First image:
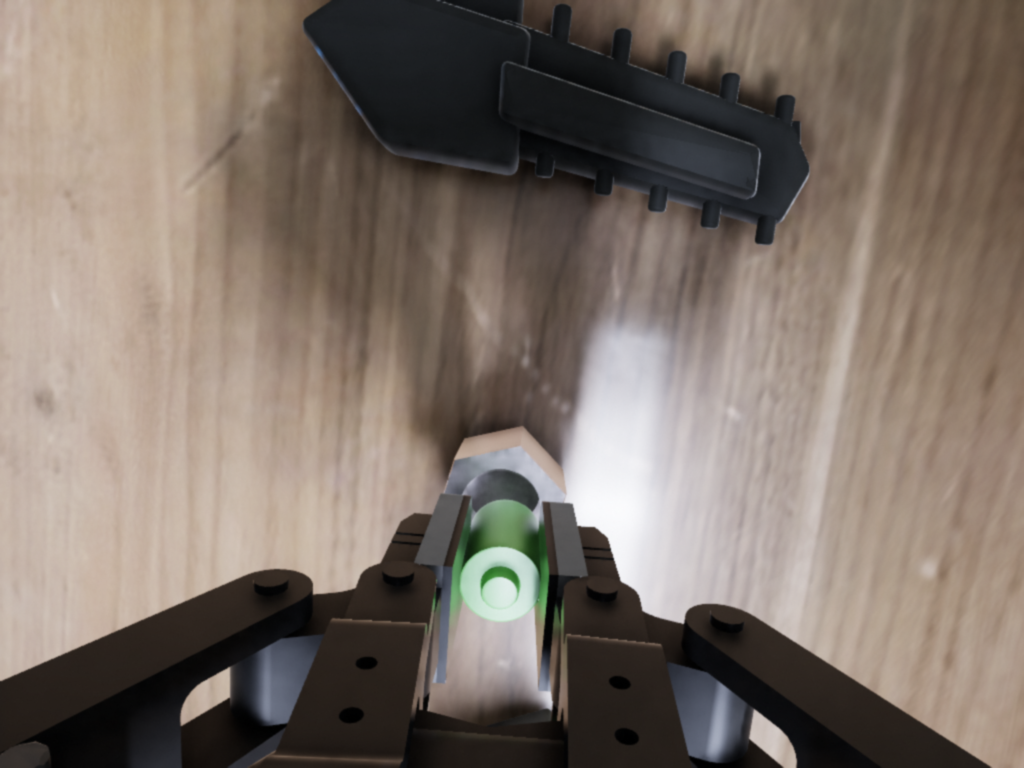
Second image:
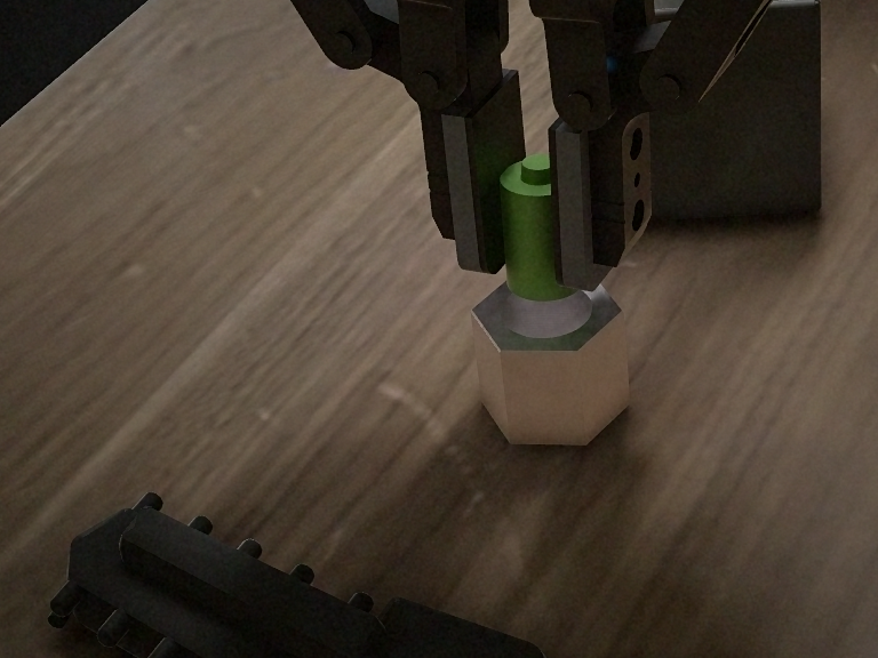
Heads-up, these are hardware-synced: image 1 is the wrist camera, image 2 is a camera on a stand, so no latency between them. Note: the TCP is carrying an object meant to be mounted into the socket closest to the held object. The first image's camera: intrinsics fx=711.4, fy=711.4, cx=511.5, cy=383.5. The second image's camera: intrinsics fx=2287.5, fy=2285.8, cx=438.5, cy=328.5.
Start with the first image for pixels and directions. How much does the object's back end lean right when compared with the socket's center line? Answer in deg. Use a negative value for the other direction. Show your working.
Leading end at (505, 532)
20 mm back along its center line: (501, 573)
If it were straight, that would be at (500, 564)
The difference has a component of 2.0 px right
At about 4.96 px/mm, that's 2.0 / 4.96 = 0.4 mm
Its back end leans asin(0.4 / 20) = 1° that way, so its leading end points left
Final answer: 1
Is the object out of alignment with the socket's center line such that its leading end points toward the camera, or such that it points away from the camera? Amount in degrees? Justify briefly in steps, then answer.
Leading end at (505, 532)
20 mm back along its center line: (501, 573)
If it were straight, that would be at (500, 564)
The difference has a component of 9.5 px away from the camera
At about 4.77 px/mm, that's 9.5 / 4.77 = 2.0 mm
Its back end leans asin(2.0 / 20) = 6° that way, so its leading end points toward the camera
Final answer: toward, 6°
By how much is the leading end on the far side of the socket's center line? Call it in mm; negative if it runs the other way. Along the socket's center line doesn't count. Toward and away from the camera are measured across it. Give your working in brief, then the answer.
The first image: leading end at (505, 532), socket at (500, 508)
The second image: leading end at (545, 281), socket at (546, 310)
Let g be the gap along the axis, d the offset away from the first image's camera, and s the offset to the right in the first image
s ≈ 2.0 mm
In the first image it looks 5.1 mm out along the axis: 0.29 g + 0.96 d - 0.02 s = 5.1
In the second image it looks 5.8 mm out along the axis: 0.8 g + 0.51 d + 0.31 s = 5.8
Solving: g = 3.8 mm, d = 4.2 mm
Final answer: 4.2
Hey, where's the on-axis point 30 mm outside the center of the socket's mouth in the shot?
(492, 554)
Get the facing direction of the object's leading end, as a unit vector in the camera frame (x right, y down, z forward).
[0.03, -0.22, 0.98]
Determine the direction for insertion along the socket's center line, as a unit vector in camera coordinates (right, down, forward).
[0.03, -0.12, 0.99]
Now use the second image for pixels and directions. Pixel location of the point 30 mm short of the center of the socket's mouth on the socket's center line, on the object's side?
(534, 189)
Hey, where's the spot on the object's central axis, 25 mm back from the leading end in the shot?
(539, 174)
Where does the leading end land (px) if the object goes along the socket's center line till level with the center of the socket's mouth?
(547, 296)
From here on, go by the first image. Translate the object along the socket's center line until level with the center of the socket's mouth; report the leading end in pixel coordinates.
(505, 526)
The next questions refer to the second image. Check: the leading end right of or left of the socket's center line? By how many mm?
right, 0.4 mm
